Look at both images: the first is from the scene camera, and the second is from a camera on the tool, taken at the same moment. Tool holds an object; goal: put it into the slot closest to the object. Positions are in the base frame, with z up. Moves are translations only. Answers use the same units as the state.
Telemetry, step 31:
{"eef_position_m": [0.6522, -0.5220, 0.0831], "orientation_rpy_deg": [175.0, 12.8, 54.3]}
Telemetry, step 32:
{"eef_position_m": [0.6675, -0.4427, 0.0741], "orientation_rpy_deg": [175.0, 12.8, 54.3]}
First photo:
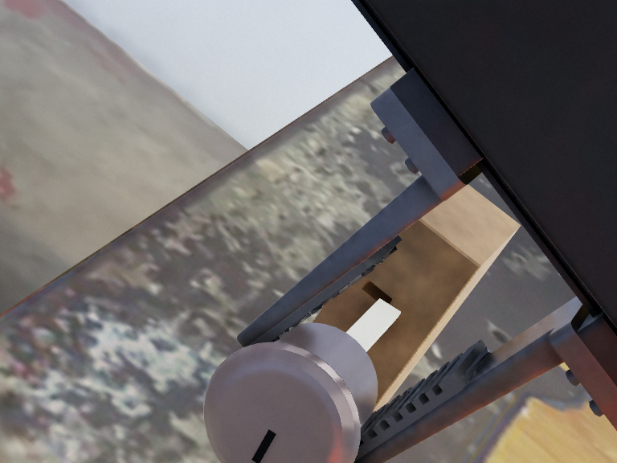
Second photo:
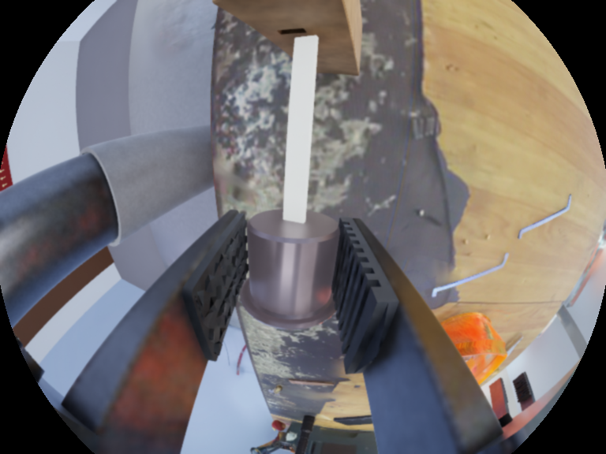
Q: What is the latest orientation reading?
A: [175.0, 12.8, 54.3]
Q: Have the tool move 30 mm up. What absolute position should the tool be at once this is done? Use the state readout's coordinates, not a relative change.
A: [0.6675, -0.4427, 0.1041]
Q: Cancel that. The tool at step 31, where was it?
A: [0.6522, -0.5220, 0.0831]
